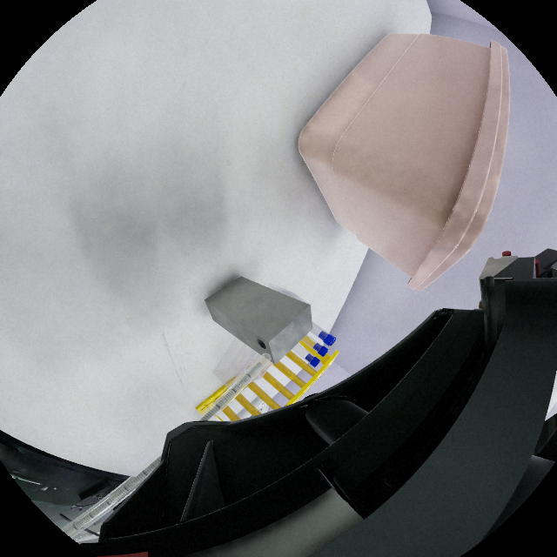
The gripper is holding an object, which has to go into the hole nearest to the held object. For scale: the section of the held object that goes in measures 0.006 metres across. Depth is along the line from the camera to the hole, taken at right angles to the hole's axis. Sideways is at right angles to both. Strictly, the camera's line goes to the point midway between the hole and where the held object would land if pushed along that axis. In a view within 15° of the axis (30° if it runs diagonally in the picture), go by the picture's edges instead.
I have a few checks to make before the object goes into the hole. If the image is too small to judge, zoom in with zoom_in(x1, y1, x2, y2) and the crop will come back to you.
zoom_in(210, 310, 310, 410)
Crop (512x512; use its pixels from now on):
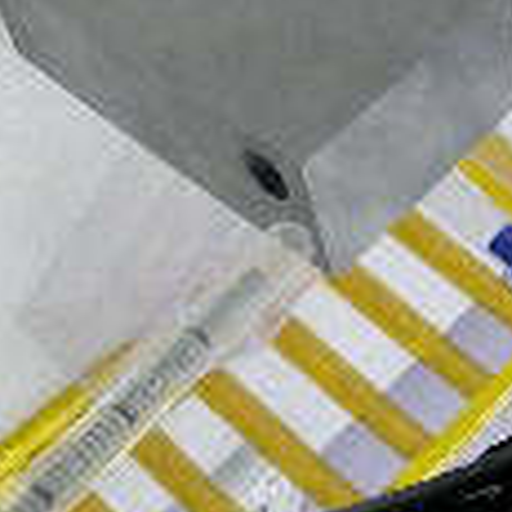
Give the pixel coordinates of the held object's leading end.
(298, 234)
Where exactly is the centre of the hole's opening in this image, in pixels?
(264, 174)
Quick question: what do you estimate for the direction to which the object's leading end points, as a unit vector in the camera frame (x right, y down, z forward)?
[0.54, -0.39, 0.75]
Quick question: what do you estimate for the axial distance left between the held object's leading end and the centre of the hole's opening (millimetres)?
4.6
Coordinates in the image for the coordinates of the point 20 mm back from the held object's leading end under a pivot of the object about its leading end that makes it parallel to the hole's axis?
(174, 342)
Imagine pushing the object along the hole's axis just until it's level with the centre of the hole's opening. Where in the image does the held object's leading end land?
(325, 210)
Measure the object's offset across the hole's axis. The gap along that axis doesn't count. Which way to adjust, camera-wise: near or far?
Far.
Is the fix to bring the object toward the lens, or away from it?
Away from the lens, 7.3 mm.
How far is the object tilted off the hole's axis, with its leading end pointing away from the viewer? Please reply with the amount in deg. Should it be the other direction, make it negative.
13.7
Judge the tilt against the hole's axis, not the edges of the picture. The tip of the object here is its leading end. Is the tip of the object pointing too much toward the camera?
No
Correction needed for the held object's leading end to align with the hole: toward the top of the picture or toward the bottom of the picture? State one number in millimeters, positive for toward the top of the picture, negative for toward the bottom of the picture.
8.2
